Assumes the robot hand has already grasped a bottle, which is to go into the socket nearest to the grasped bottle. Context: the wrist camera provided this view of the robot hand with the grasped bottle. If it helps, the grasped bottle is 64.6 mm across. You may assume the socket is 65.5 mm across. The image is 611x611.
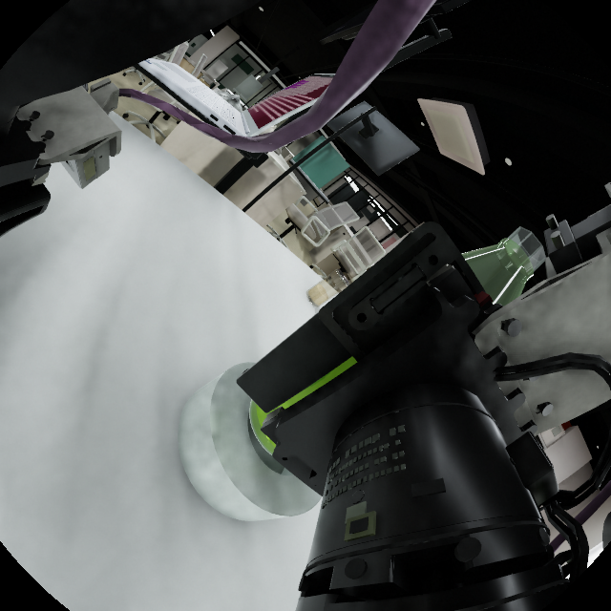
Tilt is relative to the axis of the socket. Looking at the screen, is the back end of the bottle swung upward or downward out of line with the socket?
upward
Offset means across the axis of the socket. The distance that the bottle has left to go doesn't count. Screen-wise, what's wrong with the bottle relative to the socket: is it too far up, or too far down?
It's too far up on the screen.
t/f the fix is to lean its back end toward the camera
false
